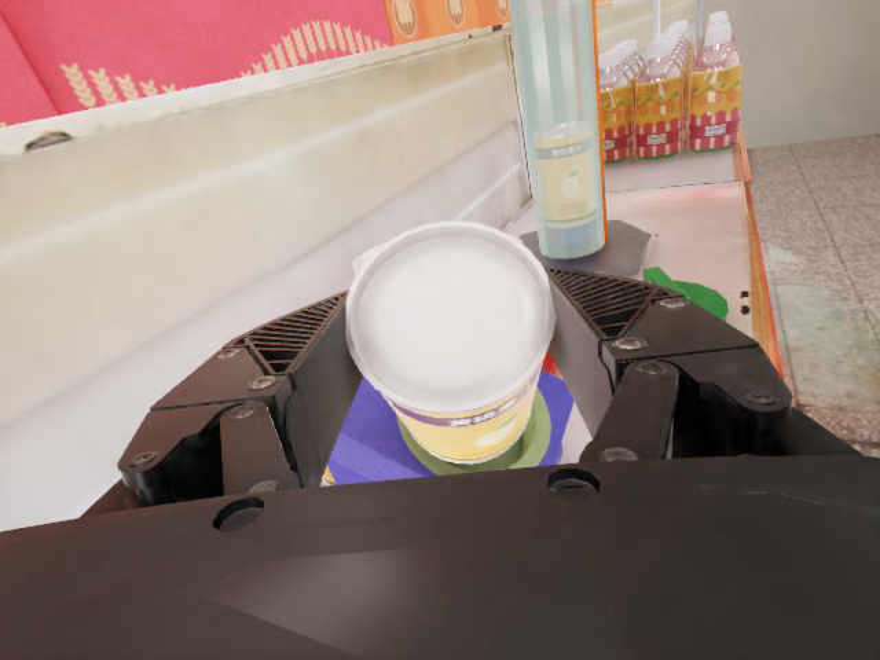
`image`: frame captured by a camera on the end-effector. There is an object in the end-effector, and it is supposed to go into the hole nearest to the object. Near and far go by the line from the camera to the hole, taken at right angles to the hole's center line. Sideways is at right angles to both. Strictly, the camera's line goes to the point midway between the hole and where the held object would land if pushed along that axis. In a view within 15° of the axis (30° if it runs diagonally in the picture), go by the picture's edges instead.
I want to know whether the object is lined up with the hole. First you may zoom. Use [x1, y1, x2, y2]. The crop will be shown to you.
[280, 180, 760, 660]
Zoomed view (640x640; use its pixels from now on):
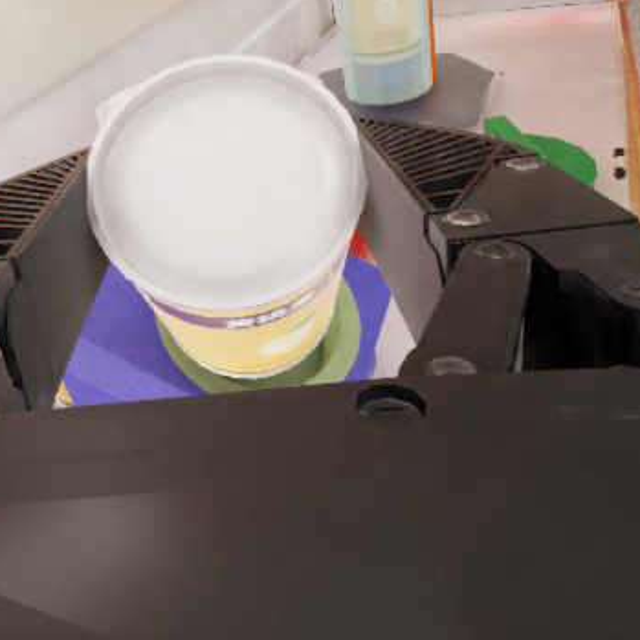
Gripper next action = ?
Swing the object's rear end 8° to the right and 20° away from the viewer, pivoting on its leading end. Shift the object 7 mm to the right and 8 mm away from the viewer. Then slide it straight in.
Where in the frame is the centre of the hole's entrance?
(259, 307)
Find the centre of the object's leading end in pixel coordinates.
(247, 289)
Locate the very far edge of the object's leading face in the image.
(275, 213)
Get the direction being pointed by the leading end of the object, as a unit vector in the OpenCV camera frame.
[0.11, 0.41, 0.91]
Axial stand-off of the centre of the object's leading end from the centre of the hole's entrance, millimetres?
20 mm
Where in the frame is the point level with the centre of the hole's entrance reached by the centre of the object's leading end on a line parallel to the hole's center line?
(236, 316)
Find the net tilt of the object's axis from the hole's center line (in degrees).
22
